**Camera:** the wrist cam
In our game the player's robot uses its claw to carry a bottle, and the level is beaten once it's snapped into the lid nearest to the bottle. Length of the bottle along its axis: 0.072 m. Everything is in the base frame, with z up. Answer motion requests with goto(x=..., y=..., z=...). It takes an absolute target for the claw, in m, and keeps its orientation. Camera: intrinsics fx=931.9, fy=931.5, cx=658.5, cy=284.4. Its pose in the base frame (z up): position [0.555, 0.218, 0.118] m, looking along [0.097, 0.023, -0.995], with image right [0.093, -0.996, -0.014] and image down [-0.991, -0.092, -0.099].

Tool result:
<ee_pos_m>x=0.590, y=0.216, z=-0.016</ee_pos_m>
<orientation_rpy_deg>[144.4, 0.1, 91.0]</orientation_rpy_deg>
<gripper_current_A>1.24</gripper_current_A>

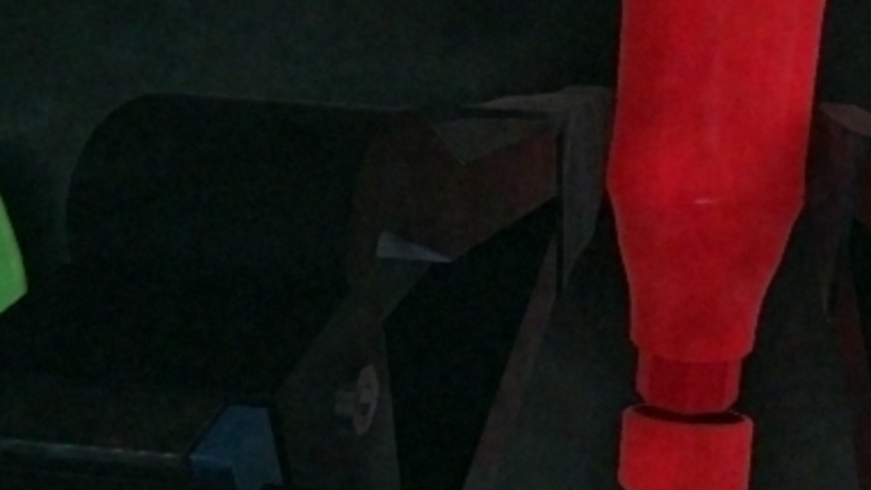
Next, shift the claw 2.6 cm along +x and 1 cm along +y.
goto(x=0.616, y=0.226, z=-0.016)
